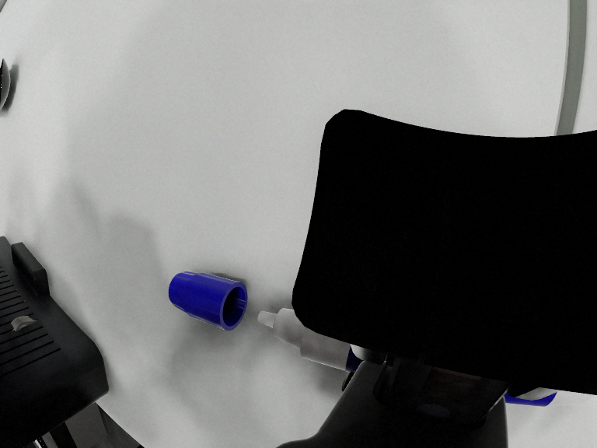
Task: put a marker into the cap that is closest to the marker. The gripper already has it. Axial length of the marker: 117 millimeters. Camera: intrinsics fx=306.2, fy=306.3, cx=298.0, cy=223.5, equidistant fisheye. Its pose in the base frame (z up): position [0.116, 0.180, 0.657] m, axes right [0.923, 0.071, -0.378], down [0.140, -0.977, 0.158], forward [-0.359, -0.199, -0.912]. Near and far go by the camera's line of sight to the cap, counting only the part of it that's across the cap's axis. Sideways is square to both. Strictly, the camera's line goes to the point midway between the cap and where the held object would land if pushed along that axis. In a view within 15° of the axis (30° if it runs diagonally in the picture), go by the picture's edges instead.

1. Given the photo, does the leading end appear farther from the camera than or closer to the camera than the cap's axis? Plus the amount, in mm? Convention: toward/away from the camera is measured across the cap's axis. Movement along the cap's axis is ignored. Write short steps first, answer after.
Leading end at [260, 316], cap at [234, 306]
Gap along the axis ≈ 11.7 mm
Pushed straight in, it lands at [231, 307]
Its miss has a component of 2.4 px closer to the camera
Scale that way ≈ 1.37 px/mm
Offset = 2.4 / 1.37 = 1.8 mm
So: 1.8 mm closer
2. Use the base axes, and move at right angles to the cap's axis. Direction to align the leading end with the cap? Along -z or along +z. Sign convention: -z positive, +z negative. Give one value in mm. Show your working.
Move down in the image ≈ -0.6 mm, along [0.00, -0.85, 0.53]
Move farther from the camera ≈ 1.7 mm, along [0.00, -0.53, -0.85]
z: -0.6 × 0.53 + 1.7 × -0.85 = -1.8 mm
So: +1.8
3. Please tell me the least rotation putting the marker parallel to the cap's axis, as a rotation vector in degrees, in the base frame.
[0, 1, 2]
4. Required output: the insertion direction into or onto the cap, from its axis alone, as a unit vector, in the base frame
[-1.00, 0.00, 0.00]
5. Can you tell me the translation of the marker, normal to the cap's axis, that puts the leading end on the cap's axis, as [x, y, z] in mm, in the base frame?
[0.0, -0.4, -1.8]
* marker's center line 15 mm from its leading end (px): [301, 329]
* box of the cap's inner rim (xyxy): [222, 286, 245, 326]
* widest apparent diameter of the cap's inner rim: 41 px
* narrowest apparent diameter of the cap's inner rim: 20 px
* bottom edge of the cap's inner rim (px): [228, 326]
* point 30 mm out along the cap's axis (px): [313, 328]
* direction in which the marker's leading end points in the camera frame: [-0.91, -0.17, 0.37]
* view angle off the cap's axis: 61 degrees
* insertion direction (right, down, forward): [-0.92, -0.14, 0.36]
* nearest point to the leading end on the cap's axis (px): [263, 315]
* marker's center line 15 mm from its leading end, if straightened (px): [301, 327]
